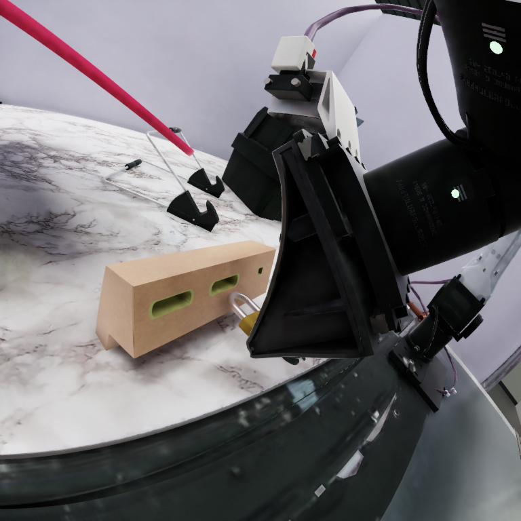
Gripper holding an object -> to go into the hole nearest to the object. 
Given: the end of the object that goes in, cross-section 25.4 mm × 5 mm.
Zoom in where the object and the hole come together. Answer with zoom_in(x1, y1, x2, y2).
zoom_in(180, 220, 370, 410)
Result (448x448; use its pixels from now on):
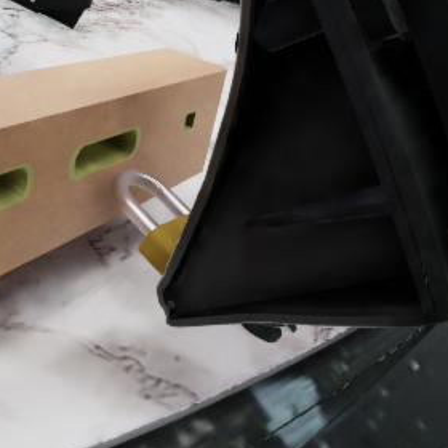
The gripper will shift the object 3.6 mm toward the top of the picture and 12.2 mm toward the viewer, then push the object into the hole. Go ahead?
No. Swing the object's back end 19° toward the top of the picture and 8° toward the viewer, pivoting on its leading end. Roll it 7° anticlockwise, as seen from its back end. Then make that move, and guide it straight in.
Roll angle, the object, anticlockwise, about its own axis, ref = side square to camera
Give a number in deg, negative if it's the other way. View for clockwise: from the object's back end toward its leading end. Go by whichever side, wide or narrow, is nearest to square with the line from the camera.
30
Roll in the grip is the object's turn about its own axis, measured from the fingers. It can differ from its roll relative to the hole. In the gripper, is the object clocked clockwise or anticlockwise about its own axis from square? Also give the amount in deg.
clockwise, 9°
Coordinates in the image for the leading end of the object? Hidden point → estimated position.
(120, 171)
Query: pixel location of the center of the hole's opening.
(107, 152)
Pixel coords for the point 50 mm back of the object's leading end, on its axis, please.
(234, 287)
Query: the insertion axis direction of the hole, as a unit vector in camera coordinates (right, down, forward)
[-0.84, -0.33, 0.43]
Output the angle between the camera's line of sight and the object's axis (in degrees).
70°
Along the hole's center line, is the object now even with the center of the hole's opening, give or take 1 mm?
yes
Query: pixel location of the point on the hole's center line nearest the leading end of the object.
(108, 152)
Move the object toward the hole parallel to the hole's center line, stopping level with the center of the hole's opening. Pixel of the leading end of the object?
(120, 171)
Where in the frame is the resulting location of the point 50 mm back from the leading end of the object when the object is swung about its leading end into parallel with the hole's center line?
(263, 238)
